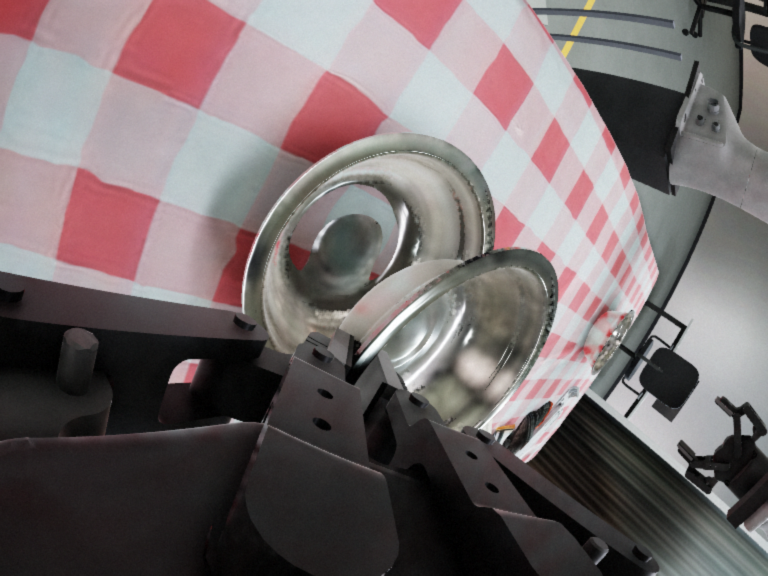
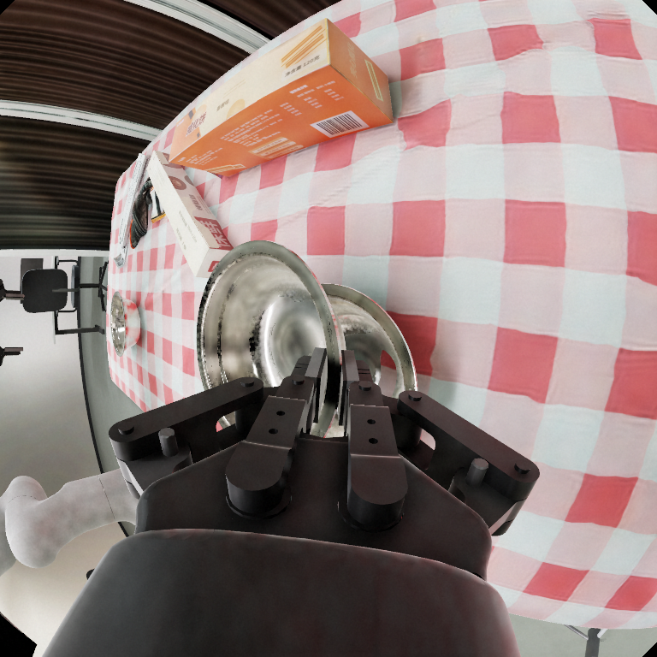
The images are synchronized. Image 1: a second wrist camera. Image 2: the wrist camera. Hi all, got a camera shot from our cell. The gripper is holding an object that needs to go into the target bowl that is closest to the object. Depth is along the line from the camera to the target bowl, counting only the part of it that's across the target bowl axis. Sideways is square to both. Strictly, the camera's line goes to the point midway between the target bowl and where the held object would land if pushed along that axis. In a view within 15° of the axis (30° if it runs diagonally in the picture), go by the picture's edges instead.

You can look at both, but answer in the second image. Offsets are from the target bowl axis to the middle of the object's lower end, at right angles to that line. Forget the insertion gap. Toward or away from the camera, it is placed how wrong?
Too far away from the camera
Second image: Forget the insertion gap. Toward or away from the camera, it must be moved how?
Toward the camera
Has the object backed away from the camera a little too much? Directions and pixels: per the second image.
Yes
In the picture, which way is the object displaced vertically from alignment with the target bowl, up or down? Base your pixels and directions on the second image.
Up
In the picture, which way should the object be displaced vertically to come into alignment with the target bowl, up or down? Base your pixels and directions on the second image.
Down
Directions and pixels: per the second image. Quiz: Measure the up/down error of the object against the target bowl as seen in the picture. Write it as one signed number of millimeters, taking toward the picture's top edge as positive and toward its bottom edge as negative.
+26.7 mm
